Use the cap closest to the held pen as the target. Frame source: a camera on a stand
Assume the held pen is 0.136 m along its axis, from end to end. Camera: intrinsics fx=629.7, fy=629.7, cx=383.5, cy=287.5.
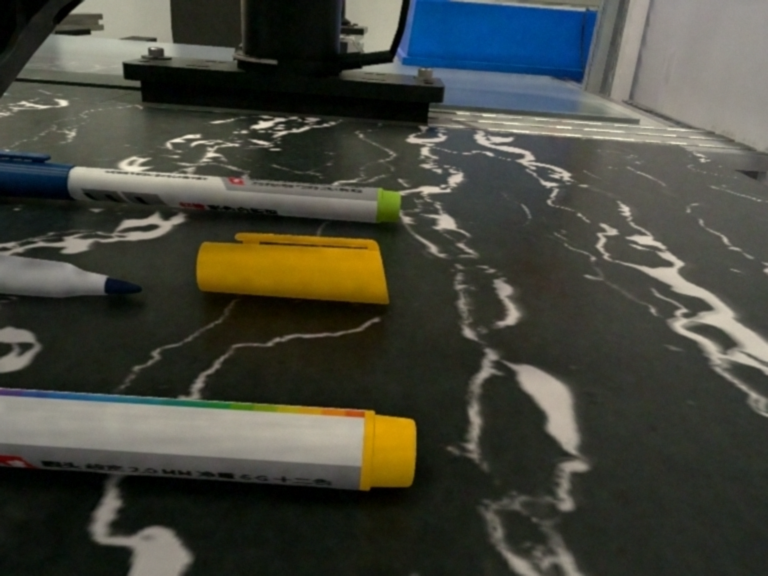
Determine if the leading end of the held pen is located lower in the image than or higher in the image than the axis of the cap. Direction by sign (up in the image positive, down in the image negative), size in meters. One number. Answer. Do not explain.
-0.006
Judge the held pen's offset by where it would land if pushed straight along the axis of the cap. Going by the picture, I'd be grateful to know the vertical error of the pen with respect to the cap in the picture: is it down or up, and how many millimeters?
Down, 6 mm
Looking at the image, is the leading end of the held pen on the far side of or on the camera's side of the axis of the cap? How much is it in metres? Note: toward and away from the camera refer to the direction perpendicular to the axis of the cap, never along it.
camera's side, 0.002 m
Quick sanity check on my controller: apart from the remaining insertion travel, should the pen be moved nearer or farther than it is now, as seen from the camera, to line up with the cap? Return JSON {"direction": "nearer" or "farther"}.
{"direction": "farther"}
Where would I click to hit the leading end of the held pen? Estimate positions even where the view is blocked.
(142, 289)
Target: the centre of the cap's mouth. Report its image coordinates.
(203, 266)
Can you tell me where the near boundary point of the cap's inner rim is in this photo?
(197, 265)
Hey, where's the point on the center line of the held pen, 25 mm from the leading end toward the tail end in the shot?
(25, 276)
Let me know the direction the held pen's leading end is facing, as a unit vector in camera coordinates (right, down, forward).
[0.99, 0.11, 0.05]
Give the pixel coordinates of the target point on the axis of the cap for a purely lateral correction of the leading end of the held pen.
(147, 263)
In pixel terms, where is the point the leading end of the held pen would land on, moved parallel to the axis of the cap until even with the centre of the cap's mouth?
(198, 292)
